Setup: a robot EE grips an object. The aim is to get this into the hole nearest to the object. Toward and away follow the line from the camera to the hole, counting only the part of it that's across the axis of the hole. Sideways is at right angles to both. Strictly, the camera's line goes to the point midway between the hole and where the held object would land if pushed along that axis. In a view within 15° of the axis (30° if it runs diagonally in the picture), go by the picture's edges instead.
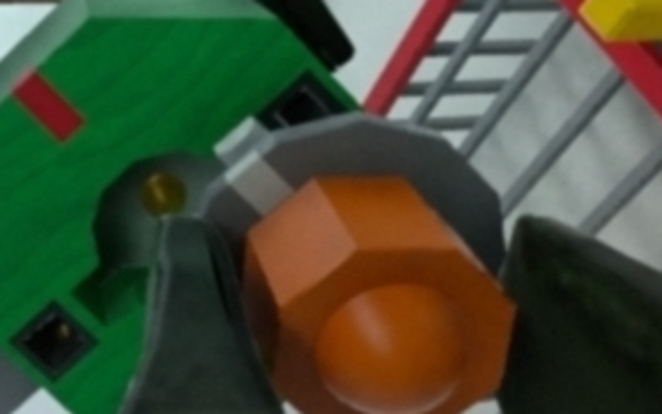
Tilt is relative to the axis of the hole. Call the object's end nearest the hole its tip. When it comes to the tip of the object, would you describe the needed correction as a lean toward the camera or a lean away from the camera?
Away

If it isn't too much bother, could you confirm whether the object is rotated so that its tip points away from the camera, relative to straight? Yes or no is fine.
No

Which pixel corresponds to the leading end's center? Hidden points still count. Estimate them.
x=310, y=206

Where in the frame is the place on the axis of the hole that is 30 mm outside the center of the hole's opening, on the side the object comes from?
x=209, y=327

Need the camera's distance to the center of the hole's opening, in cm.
14.7 cm

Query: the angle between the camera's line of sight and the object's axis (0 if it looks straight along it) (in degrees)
33

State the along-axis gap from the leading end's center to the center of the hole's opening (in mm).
7.0

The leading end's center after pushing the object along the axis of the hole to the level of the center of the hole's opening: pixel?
x=297, y=190
